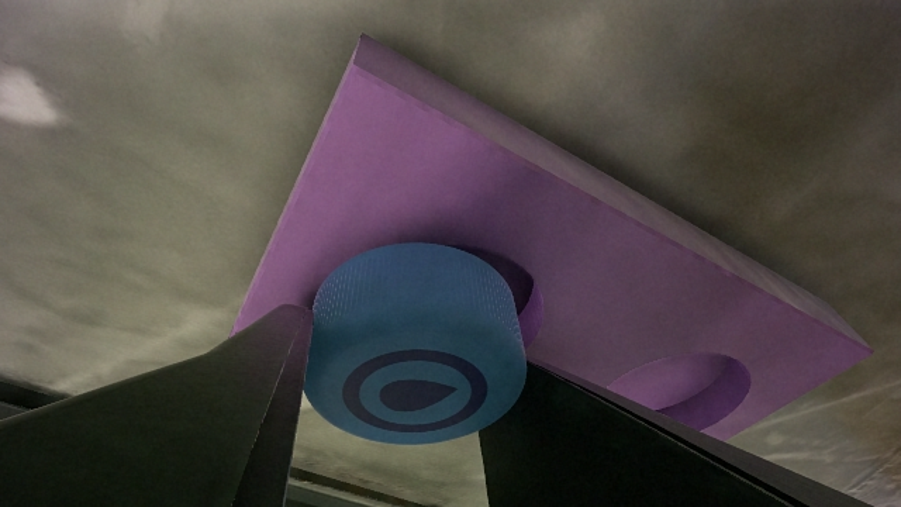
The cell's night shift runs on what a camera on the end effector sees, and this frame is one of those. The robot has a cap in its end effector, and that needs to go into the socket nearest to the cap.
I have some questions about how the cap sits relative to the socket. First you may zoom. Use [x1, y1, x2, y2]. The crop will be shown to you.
[150, 40, 600, 490]
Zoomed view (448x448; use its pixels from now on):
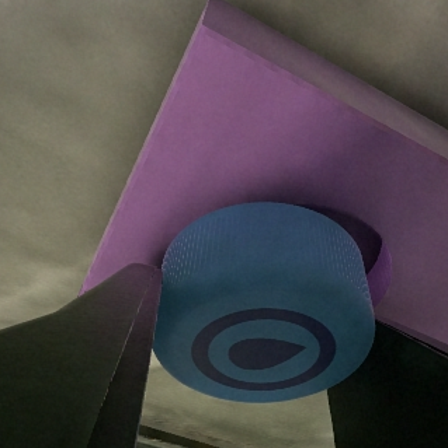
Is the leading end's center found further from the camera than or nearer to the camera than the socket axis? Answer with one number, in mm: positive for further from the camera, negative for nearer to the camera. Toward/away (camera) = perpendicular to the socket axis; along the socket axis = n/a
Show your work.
Leading end at (264, 279), socket at (294, 281)
Gap along the axis ≈ 3.1 mm
Pushed straight in, it lands at (264, 266)
Its miss has a component of 17.0 px nearer to the camera
Scale that way ≈ 3.97 px/mm
Offset = 17.0 / 3.97 = 4.3 mm
=> -4.3
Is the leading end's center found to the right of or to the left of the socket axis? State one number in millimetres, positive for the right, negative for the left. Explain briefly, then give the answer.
Leading end at (264, 279), socket at (294, 281)
Gap along the axis ≈ 3.1 mm
Pushed straight in, it lands at (264, 266)
Its miss has a component of 29.3 px to the left
Scale that way ≈ 5.74 px/mm
Offset = 29.3 / 5.74 = 5.1 mm
=> -5.1
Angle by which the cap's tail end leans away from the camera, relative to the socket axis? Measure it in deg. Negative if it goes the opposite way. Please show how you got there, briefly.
Leading end at (264, 279)
10 mm back along its center line: (264, 329)
If it were straight, that would be at (264, 328)
The difference has a component of 0.9 px further from the camera
At about 4.14 px/mm, that's 0.9 / 4.14 = 0.2 mm
Its tail end leans asin(0.2 / 10) = 1° that way, so its leading end points nearer to the camera
=> 1
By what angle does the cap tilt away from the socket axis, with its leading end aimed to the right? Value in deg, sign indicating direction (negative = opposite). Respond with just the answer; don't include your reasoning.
0
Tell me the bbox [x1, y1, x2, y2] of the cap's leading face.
[162, 202, 363, 337]
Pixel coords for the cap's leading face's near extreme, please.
(258, 202)
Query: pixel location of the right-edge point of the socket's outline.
(391, 276)
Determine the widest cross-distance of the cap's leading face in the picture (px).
201
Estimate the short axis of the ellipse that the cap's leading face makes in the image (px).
135
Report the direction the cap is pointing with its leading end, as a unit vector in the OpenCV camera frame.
[-0.06, -0.64, 0.76]
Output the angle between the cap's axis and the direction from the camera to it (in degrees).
48
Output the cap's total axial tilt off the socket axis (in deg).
1
